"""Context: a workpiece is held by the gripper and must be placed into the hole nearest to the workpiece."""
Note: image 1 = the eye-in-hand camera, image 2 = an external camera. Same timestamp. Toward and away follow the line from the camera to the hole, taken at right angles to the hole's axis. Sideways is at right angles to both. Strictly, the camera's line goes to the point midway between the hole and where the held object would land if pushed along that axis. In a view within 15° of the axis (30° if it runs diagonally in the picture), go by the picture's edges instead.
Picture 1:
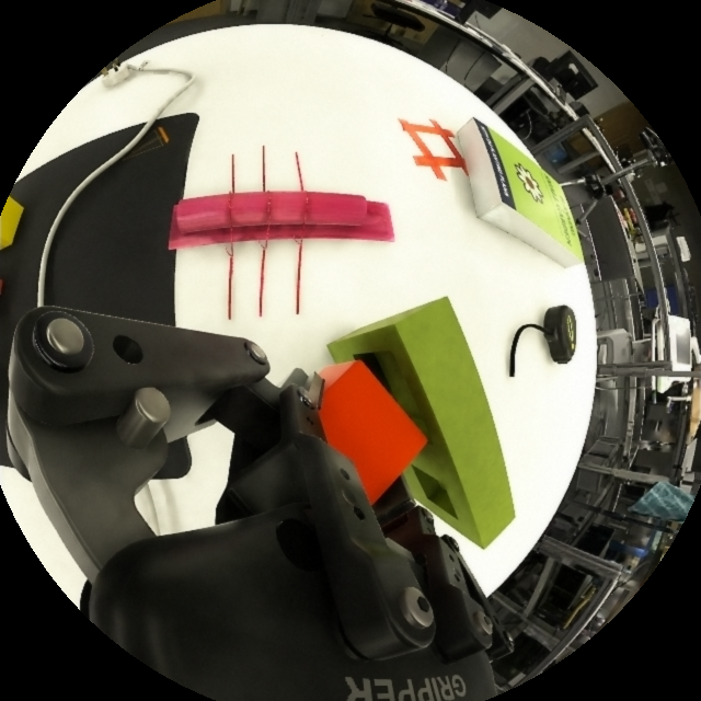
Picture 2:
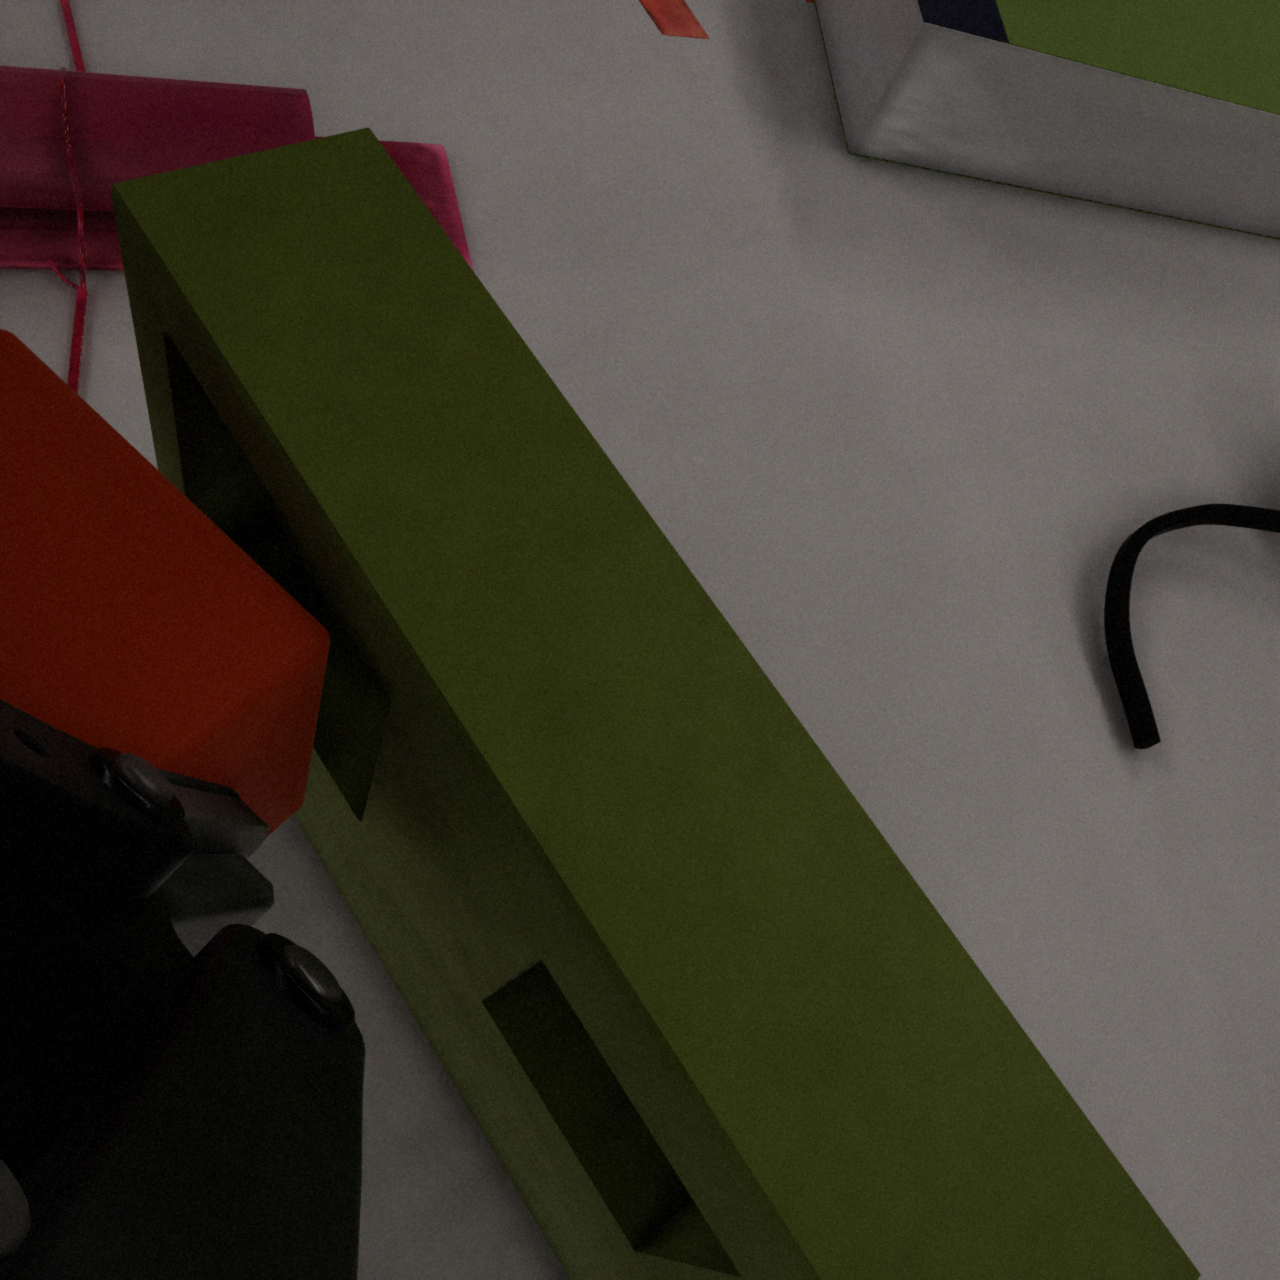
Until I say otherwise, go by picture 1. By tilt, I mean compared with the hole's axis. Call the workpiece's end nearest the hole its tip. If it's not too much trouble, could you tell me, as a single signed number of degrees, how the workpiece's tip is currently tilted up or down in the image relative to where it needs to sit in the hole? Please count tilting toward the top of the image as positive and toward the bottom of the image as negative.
+14°
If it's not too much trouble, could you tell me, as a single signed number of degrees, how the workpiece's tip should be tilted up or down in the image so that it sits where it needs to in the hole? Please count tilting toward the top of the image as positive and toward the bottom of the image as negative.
-14°
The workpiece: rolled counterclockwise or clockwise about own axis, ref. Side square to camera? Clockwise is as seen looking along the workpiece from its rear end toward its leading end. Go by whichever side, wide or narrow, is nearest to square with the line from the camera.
Clockwise
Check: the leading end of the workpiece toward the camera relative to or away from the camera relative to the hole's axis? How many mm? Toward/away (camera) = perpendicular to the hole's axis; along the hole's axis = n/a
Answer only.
5 mm toward
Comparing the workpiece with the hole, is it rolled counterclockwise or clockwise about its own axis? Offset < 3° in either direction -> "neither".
neither
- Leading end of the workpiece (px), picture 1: (373, 399)
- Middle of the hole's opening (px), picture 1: (389, 395)
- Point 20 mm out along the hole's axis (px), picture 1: (357, 415)
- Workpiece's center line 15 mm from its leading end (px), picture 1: (352, 420)
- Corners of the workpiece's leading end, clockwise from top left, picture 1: (327, 364), (361, 357), (430, 440), (380, 424)
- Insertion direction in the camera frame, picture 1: [0.84, -0.45, 0.30]
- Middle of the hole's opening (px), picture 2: (273, 605)
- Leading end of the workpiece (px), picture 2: (177, 593)
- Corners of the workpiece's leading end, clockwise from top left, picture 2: (3, 316), (339, 632), (309, 803), (64, 566)
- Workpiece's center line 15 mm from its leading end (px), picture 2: (67, 666)
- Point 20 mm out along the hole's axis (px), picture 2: (117, 673)
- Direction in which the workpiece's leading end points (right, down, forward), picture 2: [0.60, -0.58, 0.56]
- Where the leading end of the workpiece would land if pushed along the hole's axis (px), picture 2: (255, 561)
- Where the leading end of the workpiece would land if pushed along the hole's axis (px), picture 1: (389, 389)
